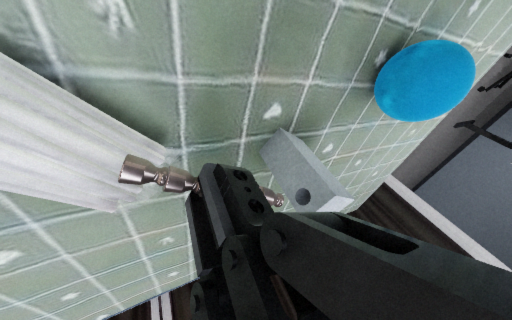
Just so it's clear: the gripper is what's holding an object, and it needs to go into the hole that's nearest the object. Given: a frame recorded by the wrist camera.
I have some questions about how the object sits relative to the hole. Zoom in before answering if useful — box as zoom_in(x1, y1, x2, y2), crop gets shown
zoom_in(240, 140, 340, 240)
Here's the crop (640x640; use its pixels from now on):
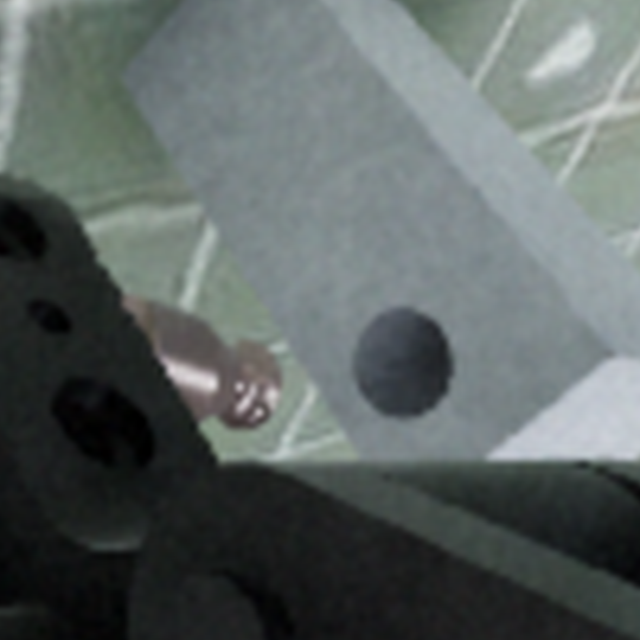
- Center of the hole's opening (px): [401, 363]
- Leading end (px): [255, 386]
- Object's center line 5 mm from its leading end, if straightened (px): [223, 383]
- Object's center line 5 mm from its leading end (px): [213, 378]
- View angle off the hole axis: 29°
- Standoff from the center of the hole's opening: 28.6 mm
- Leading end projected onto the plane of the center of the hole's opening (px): [408, 403]
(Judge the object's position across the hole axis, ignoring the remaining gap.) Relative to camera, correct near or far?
Far
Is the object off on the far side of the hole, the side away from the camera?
No
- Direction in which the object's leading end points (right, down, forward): [0.83, 0.26, 0.49]
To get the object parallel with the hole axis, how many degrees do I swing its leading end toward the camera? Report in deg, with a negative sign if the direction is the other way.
-15
